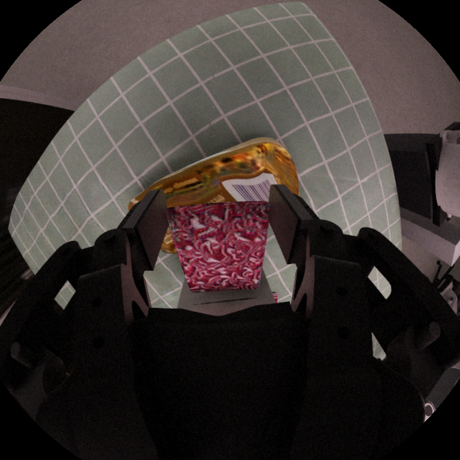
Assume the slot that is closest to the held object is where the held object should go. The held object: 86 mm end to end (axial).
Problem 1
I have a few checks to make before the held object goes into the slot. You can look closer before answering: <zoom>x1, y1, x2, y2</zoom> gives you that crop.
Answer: <zoom>140, 140, 320, 320</zoom>
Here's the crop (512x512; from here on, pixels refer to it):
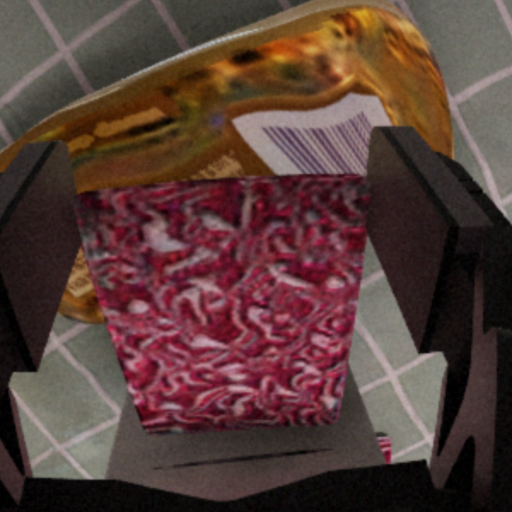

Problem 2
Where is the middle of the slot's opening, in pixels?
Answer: (245, 458)

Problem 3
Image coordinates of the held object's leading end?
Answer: (241, 430)

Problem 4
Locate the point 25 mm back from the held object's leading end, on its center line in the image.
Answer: (236, 382)

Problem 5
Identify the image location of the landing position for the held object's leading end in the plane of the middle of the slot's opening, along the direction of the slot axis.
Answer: (246, 458)

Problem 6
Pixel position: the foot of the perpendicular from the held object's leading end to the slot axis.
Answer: (240, 430)

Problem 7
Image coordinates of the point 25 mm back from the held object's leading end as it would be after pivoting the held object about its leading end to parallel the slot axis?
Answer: (230, 360)

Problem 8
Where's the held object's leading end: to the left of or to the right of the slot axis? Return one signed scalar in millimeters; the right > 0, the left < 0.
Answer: 0.2

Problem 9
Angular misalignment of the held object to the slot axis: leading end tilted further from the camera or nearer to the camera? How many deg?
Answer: 21° further

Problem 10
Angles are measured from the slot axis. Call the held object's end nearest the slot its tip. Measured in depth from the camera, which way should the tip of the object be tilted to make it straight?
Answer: Toward the camera

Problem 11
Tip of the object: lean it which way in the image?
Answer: Right

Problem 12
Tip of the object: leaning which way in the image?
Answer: Left
